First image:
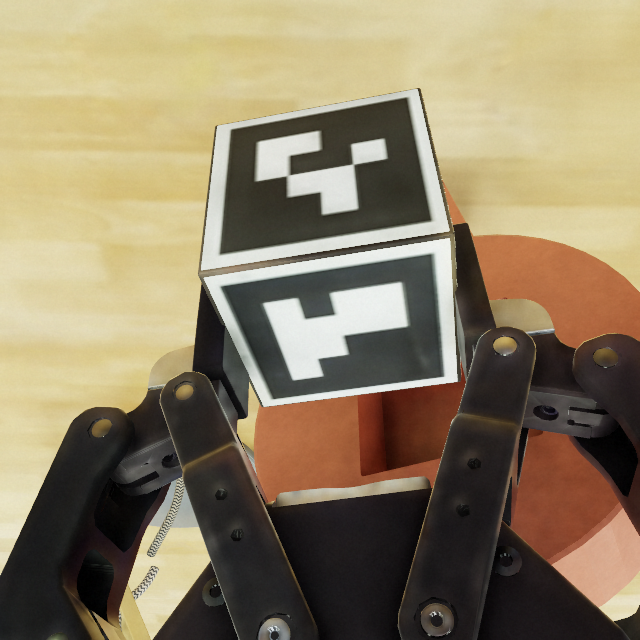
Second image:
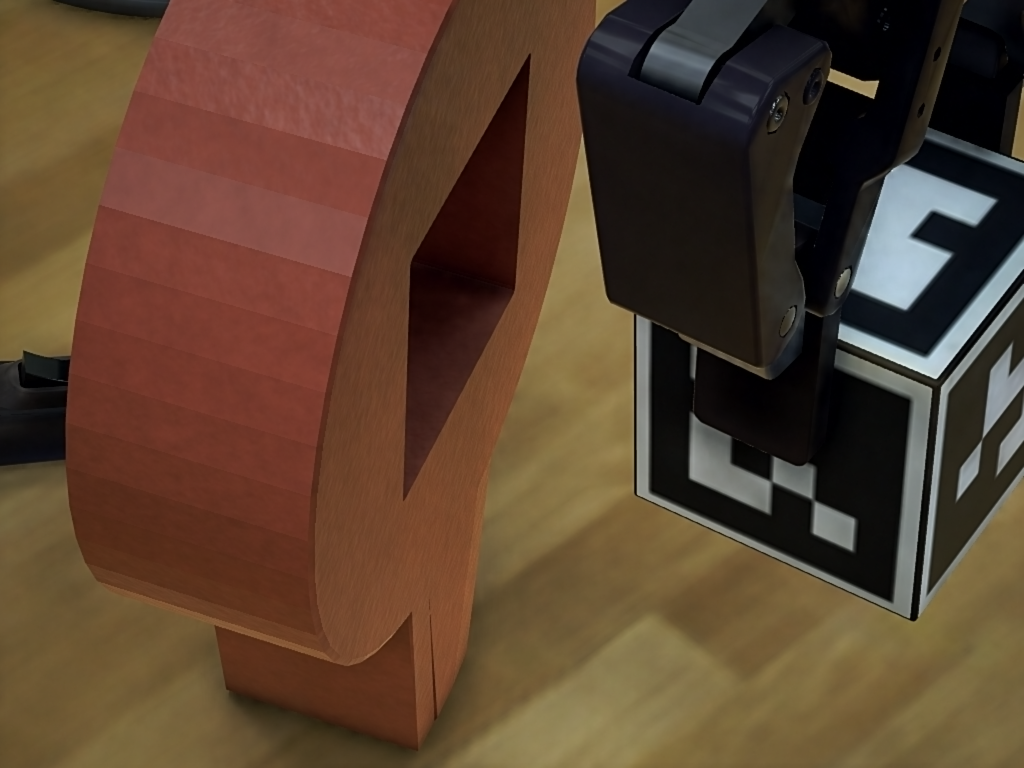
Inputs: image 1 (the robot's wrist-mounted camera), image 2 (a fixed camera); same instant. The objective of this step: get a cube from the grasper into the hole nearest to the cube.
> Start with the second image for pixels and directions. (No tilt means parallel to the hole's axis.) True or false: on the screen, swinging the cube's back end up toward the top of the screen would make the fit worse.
False
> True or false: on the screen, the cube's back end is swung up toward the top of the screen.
False
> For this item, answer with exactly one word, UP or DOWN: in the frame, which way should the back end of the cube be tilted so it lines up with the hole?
UP
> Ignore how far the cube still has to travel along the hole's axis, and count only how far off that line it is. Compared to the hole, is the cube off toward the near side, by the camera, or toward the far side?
Toward the far side, 8.7 mm.
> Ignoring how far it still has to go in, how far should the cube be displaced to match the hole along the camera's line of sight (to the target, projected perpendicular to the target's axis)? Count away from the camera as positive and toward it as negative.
-8.7 mm
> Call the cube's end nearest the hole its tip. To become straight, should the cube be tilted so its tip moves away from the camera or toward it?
It should be tilted so its tip moves toward the camera.
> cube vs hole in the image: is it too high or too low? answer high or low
high
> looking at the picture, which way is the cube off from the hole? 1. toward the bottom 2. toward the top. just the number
2
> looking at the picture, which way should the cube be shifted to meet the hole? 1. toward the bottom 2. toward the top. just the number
1
